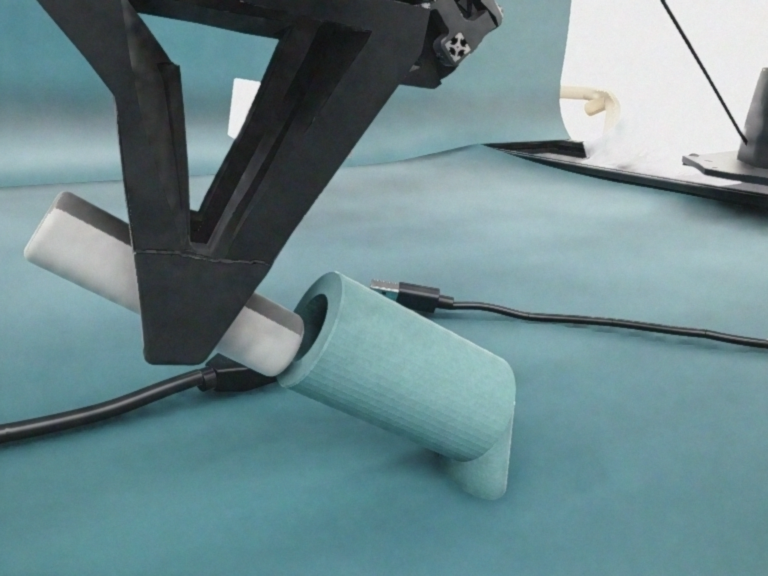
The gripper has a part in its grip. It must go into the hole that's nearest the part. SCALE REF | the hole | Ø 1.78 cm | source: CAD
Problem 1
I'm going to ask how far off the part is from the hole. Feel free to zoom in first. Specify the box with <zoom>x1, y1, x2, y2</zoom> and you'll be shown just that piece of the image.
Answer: <zoom>0, 130, 410, 540</zoom>
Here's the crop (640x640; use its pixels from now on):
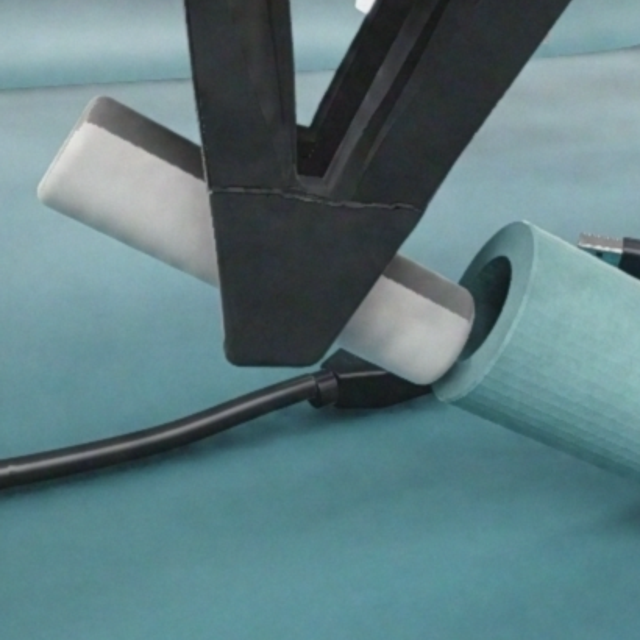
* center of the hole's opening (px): [479, 307]
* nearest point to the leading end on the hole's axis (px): [472, 304]
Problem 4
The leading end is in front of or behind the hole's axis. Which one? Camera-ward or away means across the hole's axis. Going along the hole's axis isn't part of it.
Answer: behind
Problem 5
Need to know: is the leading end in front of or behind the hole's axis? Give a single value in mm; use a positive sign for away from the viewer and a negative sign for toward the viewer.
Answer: 2.6
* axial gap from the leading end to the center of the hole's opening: 1.3 mm
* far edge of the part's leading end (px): [432, 331]
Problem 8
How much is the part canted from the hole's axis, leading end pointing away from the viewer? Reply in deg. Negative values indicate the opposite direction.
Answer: 2
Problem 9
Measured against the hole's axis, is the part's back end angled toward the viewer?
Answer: yes
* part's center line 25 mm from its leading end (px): [301, 264]
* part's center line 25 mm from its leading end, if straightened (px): [297, 270]
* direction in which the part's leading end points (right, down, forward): [0.77, 0.46, 0.44]
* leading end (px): [448, 340]
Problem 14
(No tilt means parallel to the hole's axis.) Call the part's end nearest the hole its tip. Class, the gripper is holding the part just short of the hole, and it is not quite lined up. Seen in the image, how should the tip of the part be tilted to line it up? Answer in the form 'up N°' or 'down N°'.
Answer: up 3°
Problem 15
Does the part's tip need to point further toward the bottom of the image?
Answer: No
